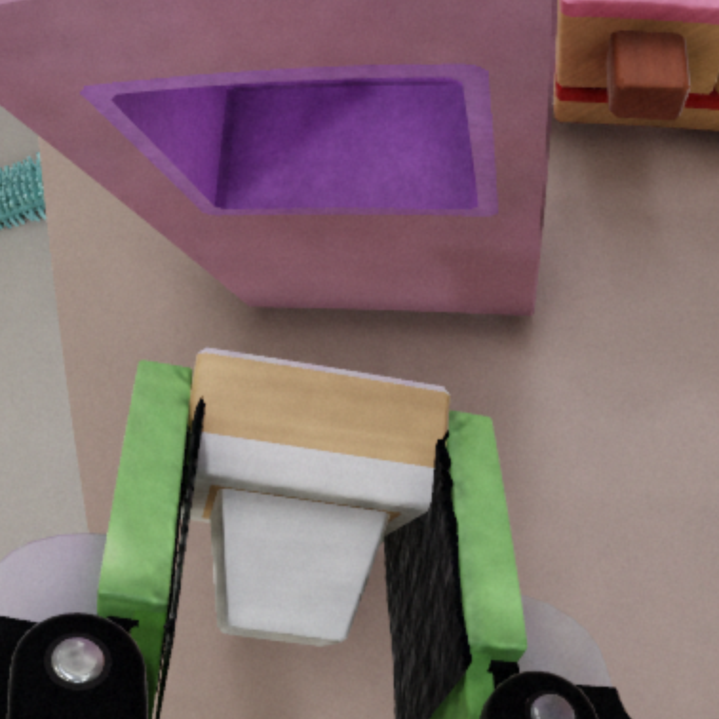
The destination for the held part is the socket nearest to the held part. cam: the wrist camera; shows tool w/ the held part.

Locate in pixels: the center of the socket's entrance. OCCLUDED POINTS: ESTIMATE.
x=314, y=154

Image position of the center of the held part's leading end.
x=307, y=402

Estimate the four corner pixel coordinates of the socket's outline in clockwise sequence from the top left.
x=105, y=95, x=461, y=77, x=478, y=209, x=217, y=209

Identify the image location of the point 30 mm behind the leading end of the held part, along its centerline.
x=280, y=622

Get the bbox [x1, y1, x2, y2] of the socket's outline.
[105, 77, 478, 209]

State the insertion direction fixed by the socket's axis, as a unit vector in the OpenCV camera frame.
[0.09, -0.99, 0.08]

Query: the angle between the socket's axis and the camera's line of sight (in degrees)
67 degrees

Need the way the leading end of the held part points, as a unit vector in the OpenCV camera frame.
[0.13, -0.95, 0.27]

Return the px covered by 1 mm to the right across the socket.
8.4

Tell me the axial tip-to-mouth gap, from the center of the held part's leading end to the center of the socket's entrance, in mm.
27.2 mm

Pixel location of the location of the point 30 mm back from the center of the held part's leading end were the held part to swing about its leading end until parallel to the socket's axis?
x=288, y=622

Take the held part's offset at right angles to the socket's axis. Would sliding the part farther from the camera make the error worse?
Yes

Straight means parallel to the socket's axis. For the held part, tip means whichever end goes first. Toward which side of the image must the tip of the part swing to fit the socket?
Left

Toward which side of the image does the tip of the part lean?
Right

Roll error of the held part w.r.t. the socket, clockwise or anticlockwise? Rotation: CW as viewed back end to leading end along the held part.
Clockwise

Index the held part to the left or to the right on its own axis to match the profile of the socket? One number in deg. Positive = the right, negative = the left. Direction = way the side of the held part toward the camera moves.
-21

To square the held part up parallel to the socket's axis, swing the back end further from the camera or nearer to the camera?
Further

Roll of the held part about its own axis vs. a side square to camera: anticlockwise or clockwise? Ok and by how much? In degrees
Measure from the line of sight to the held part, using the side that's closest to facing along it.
Clockwise, 7 degrees

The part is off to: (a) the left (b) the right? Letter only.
b

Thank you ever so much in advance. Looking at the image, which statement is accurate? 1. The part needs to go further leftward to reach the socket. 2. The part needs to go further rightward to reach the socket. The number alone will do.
1

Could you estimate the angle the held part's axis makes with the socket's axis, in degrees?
12 degrees
